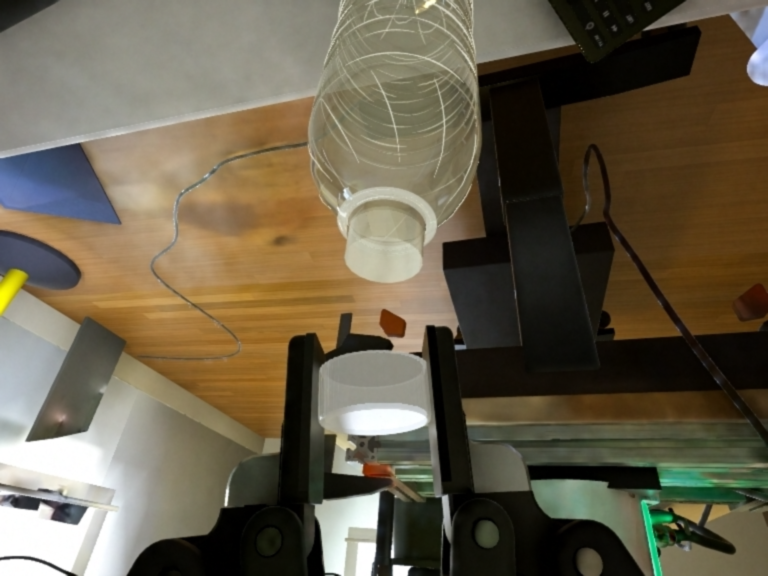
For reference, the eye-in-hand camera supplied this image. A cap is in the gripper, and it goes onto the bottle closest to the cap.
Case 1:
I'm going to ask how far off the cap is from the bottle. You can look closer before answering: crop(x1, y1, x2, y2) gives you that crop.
crop(220, 140, 520, 440)
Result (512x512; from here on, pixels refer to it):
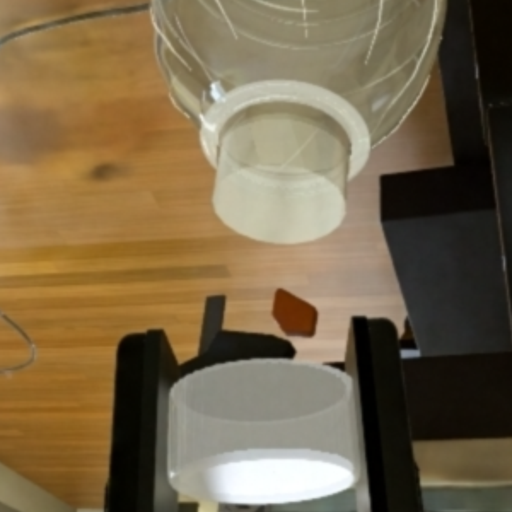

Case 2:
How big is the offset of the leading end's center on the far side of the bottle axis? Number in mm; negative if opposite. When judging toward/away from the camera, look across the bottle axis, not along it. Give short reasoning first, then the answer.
Leading end at [263, 394], bottle at [278, 207]
Gap along the axis ≈ 34.7 mm
Pushed straight on, it lands at [280, 213]
Its miss has a component of 5.7 px further from the camera
Scale that way ≈ 3.27 px/mm
Offset = 5.7 / 3.27 = 1.7 mm
Answer: 1.7

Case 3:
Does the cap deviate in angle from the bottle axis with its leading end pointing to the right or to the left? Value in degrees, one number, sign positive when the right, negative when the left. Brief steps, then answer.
Leading end at [263, 394]
10 mm back along its center line: [265, 459]
If it were straight, that would be at [257, 458]
The difference has a component of 8.3 px to the right
At about 6.77 px/mm, that's 8.3 / 6.77 = 1.2 mm
Its rear end leans asin(1.2 / 10) = 7° that way, so its leading end points to the left
Answer: -7

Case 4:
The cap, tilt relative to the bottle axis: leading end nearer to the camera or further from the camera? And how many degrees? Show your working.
If it were straight, the cap would be seen about 69° from end-on
It's seen about 70° from end-on
Its rear end leans 70 - 69 = 1° further from the camera, so its leading end points nearer to the camera
Answer: 1° nearer
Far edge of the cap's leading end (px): [260, 424]
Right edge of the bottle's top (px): [346, 213]
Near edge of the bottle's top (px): [282, 164]
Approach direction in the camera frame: [0.07, -0.84, 0.54]
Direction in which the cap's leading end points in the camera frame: [-0.05, -0.86, 0.52]
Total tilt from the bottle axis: 7°
